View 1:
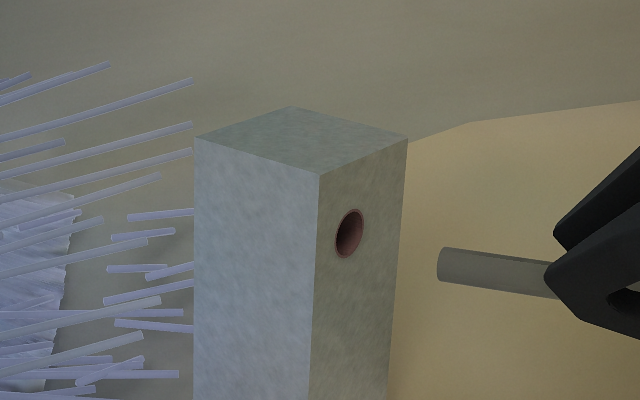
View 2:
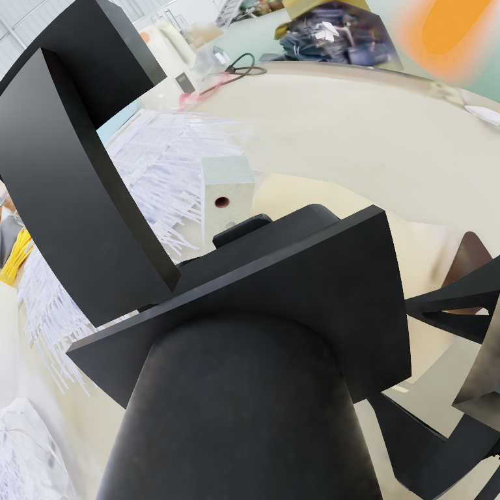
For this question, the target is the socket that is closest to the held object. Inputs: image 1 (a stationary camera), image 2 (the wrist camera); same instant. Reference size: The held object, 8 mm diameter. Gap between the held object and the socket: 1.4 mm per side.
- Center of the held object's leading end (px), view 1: (441, 263)
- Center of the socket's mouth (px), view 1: (349, 233)
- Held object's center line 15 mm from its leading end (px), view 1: (506, 273)
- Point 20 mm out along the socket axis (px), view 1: (422, 257)
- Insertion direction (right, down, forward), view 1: [-0.81, -0.25, 0.54]
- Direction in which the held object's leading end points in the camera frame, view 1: [-0.91, -0.12, 0.39]
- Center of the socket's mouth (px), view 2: (222, 202)
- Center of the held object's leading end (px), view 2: (230, 225)
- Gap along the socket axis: 23.5 mm
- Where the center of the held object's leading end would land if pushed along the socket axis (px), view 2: (225, 203)
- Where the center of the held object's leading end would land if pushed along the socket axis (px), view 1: (356, 235)

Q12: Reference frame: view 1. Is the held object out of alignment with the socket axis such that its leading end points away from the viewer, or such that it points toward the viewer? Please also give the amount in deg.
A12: 9° toward

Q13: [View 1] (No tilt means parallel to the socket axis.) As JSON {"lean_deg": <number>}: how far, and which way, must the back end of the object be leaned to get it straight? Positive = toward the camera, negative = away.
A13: {"lean_deg": 9}

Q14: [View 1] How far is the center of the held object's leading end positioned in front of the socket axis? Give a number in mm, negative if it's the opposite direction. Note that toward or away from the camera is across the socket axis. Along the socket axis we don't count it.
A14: -3.3

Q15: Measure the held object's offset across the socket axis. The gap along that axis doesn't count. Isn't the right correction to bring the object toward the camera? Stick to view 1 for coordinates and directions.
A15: Yes
